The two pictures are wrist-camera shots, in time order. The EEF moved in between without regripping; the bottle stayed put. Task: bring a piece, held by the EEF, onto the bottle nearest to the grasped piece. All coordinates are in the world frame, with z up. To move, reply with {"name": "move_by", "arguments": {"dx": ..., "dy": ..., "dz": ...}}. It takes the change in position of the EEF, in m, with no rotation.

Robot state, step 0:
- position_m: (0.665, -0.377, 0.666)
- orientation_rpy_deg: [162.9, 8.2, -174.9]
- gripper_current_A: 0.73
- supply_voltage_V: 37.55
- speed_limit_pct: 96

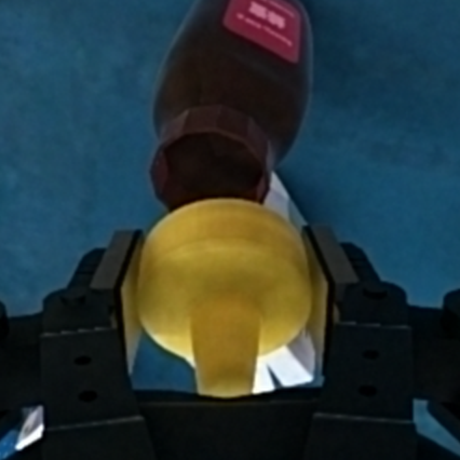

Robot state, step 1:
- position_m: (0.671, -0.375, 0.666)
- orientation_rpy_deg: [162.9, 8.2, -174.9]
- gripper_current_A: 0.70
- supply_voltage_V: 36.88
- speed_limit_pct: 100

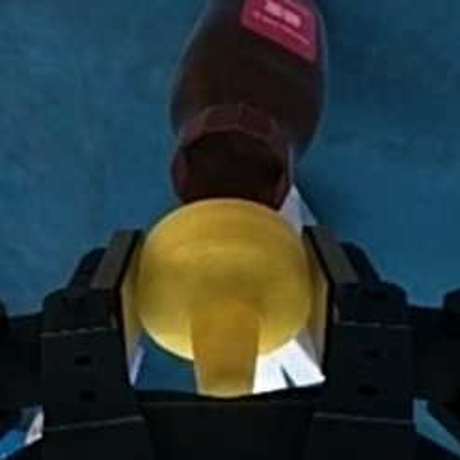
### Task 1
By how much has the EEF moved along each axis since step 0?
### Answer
(0.006, 0.002, 0.000)

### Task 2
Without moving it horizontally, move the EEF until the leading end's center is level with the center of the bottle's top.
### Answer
{"name": "move_by", "arguments": {"dx": 0.000, "dy": 0.000, "dz": -0.031}}
